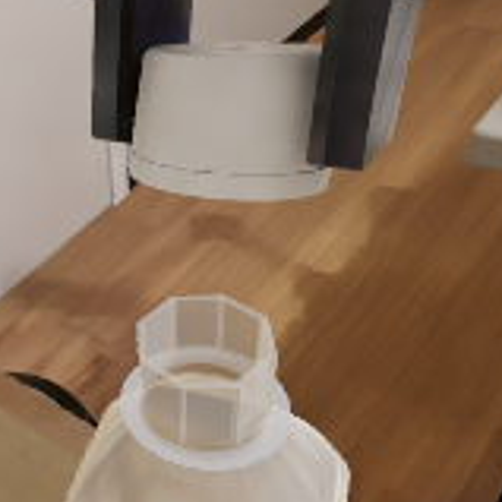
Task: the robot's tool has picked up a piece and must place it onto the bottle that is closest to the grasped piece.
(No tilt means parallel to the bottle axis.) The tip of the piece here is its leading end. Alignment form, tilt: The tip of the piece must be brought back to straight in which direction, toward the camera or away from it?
The tip must be brought back 20° away from the camera.
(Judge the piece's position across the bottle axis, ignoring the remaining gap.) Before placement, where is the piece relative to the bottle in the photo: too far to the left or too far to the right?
It's too far to the right.
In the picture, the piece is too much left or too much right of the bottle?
Too much right
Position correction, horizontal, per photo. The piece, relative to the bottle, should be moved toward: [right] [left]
Left
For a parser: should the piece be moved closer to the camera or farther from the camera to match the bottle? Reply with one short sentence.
It should be moved closer to the camera.
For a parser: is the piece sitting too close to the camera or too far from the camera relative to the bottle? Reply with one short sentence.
It is too far from the camera.
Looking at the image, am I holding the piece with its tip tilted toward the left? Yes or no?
Yes
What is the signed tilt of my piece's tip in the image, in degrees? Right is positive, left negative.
-5°
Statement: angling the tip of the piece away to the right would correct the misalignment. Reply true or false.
true
